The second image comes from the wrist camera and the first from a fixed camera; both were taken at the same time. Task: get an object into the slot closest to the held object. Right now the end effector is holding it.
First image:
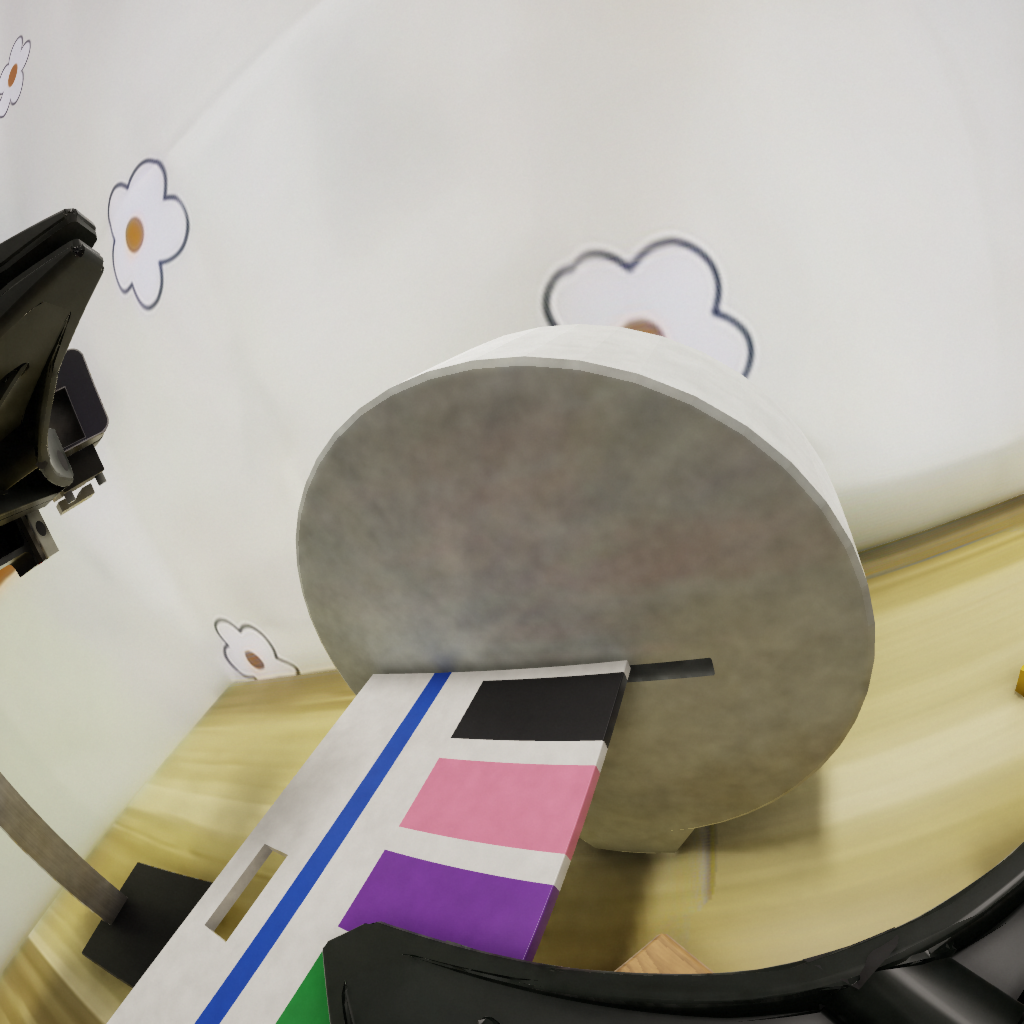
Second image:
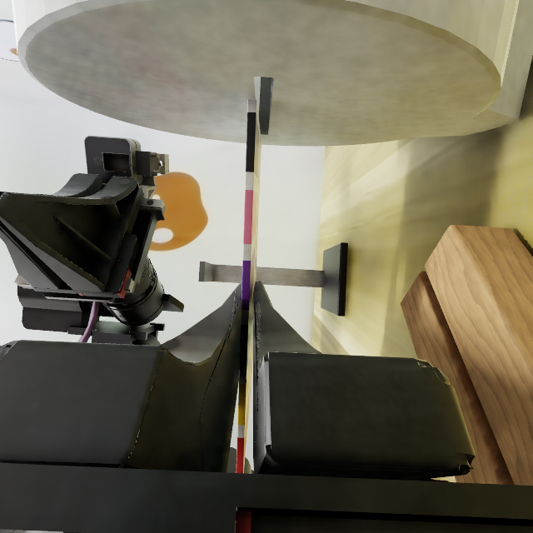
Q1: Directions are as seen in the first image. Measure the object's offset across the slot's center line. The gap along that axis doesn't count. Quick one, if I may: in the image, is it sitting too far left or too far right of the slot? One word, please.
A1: left

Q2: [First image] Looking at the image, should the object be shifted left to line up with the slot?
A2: No

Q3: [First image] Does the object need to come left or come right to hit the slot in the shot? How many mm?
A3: Right, 14.8 mm

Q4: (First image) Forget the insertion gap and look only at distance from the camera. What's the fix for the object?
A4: Move it toward the camera.
